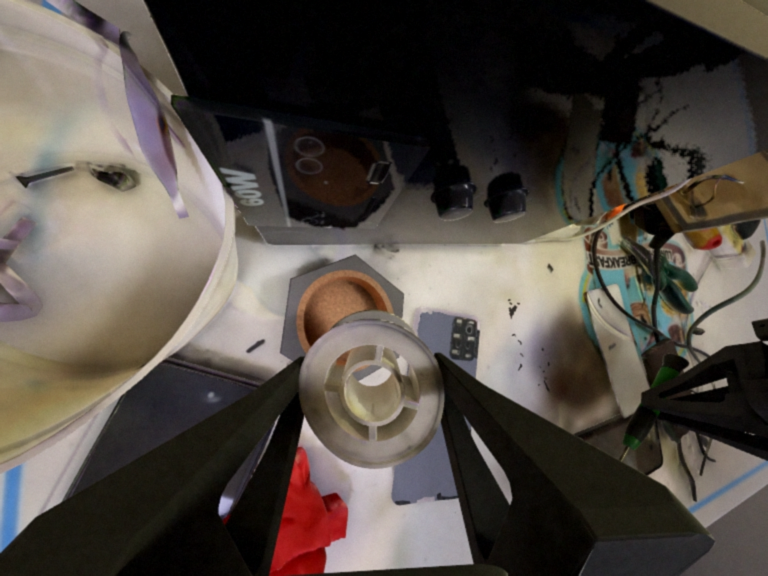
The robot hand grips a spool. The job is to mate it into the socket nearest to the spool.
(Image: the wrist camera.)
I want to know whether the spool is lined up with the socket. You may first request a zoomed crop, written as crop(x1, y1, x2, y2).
crop(210, 180, 520, 490)
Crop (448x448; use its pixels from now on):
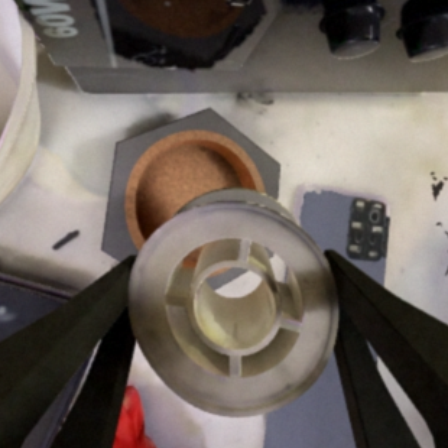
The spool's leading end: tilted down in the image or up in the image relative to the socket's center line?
Up
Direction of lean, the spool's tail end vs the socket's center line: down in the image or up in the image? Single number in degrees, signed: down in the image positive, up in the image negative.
5
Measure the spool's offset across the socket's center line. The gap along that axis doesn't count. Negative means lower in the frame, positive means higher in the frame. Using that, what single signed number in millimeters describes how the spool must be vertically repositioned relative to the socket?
+22 mm
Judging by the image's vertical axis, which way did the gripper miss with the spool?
Down
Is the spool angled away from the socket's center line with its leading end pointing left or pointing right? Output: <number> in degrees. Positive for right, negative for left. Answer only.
19
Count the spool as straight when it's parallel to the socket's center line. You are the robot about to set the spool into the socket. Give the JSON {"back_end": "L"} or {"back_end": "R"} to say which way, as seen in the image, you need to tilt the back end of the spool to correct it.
{"back_end": "R"}
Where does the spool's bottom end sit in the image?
[234, 269]
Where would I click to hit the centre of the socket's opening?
[200, 203]
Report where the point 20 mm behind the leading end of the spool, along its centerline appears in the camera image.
[233, 289]
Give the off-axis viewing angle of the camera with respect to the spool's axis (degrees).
17
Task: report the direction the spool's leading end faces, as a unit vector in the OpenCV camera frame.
[-0.03, 0.01, 1.00]
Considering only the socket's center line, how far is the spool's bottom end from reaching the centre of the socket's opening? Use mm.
Unclear from nearly end-on: roughly 33 to 50 mm. A look from the side would help.
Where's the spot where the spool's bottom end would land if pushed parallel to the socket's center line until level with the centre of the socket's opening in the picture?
[207, 252]
